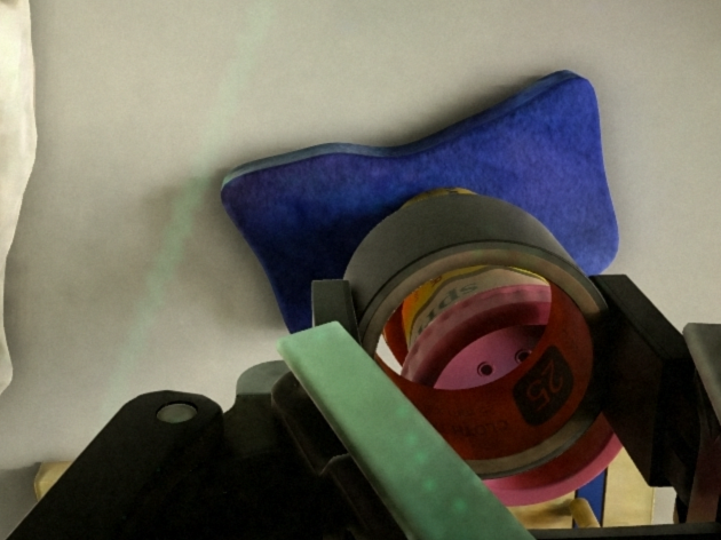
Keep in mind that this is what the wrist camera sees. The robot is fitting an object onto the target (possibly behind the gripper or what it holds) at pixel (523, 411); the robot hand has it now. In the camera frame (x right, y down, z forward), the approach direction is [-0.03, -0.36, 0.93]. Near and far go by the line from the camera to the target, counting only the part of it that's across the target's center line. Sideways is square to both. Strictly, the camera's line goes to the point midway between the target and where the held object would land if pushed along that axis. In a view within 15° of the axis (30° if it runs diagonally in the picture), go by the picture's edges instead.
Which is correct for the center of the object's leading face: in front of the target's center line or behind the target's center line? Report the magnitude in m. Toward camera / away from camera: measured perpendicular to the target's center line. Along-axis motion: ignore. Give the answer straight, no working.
0.030 m in front

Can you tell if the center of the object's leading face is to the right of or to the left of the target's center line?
left
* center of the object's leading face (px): [456, 304]
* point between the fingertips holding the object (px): [463, 318]
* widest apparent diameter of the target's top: 237 px
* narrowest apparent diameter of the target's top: 199 px
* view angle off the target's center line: 34°
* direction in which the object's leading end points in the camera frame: [-0.04, -0.35, 0.94]
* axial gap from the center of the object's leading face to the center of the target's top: 0.003 m
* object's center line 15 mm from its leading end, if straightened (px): [471, 338]
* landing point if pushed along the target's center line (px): [454, 299]
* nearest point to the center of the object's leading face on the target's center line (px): [526, 418]
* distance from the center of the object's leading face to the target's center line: 0.031 m
